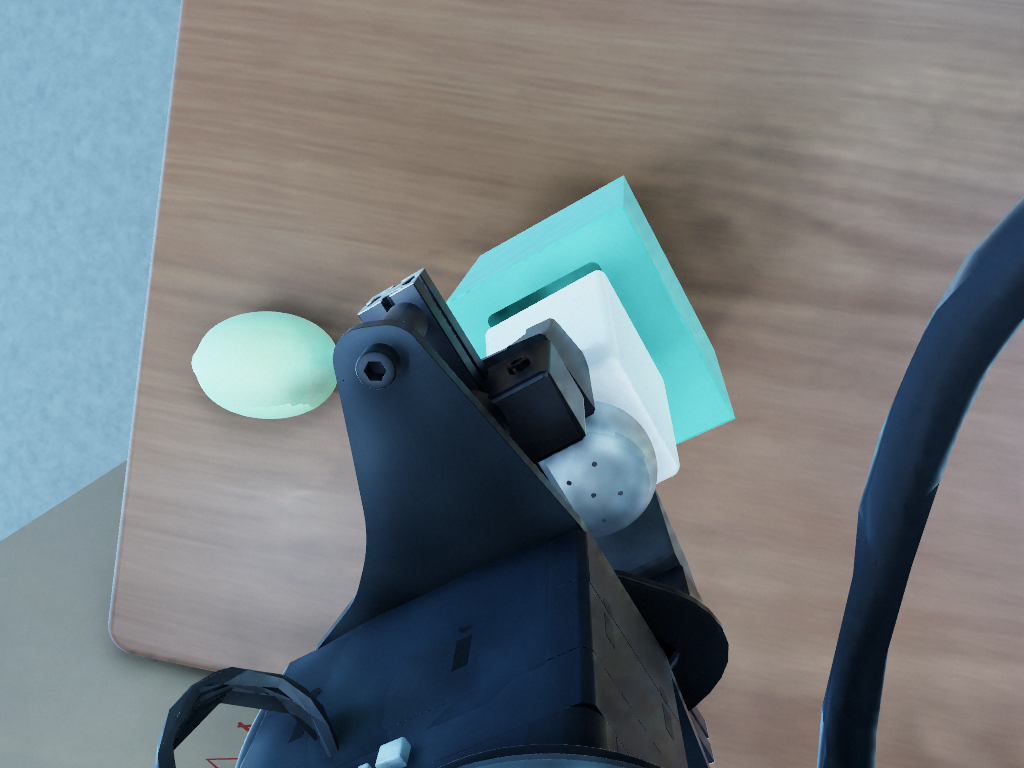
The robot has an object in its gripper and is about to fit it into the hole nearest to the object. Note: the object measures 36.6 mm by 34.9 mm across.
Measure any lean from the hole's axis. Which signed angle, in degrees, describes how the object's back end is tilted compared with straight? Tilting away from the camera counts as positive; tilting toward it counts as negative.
-2°
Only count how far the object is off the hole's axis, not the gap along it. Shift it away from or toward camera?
Away
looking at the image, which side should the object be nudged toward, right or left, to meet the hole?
left
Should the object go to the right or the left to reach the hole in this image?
The left
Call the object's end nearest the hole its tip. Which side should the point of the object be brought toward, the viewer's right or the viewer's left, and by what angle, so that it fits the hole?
The viewer's right, 5°
